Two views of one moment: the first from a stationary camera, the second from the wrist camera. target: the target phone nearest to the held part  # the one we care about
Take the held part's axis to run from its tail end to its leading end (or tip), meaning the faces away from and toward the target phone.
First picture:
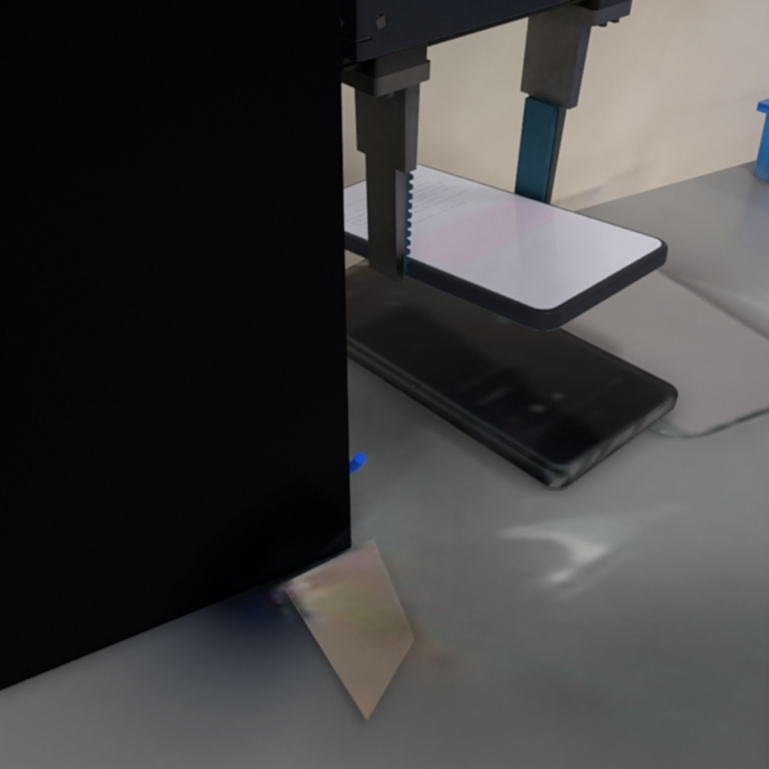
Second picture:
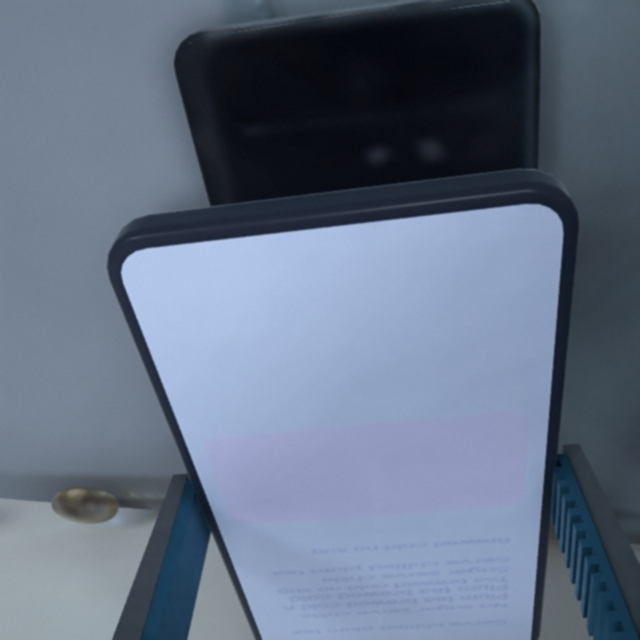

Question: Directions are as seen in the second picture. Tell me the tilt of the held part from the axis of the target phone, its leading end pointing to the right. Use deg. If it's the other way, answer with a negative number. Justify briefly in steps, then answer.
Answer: Leading end at (372, 474)
10 mm back along its center line: (374, 509)
If it were straight, that would be at (373, 506)
The difference has a component of 0.2 px to the right
At about 4.4 px/mm, that's 0.2 / 4.4 = 0.0 mm
Its tail end leans asin(0.0 / 10) = 0° that way
Answer: 0

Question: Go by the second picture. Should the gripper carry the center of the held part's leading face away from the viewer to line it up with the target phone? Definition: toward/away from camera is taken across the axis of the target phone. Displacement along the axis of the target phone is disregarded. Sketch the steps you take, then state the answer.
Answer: The second picture: leading end at (372, 474), target phone at (389, 342)
The first picture: leading end at (467, 241), target phone at (464, 338)
Let g be the gap along the axis, d the offset away from the second picture's camera, and s the offset to the right in the second picture
s ≈ -6.6 mm
In the second picture it looks 31.2 mm out along the axis: 0.57 g + 0.82 d + 0.02 s = 31.2
In the first picture it looks 41.7 mm out along the axis: 0.83 g + 0.39 d - 0.41 s = 41.7
Solving: g = 43.1 mm, d = 8.2 mm
Answer: No

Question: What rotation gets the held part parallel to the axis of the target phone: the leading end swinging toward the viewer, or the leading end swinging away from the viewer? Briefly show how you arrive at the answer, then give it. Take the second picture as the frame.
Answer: If it were straight, the held part would be seen about 45° from end-on
It's seen about 50° from end-on
Its tail end leans 50 - 45 = 5° away from the viewer, so its leading end points toward the viewer
Answer: Away

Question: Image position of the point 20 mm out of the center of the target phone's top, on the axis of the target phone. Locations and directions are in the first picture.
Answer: (466, 300)

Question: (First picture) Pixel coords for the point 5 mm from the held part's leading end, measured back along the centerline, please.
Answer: (467, 230)

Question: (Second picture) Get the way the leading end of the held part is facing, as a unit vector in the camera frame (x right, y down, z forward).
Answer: [0.02, -0.61, 0.79]

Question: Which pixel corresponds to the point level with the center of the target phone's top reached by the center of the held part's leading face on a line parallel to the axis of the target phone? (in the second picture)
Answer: (368, 366)

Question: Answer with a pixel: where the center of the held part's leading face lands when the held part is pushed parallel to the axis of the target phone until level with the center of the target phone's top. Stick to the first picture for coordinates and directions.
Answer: (462, 325)

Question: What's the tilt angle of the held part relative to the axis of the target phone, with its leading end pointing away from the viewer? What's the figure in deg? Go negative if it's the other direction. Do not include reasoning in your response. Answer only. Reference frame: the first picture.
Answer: -3
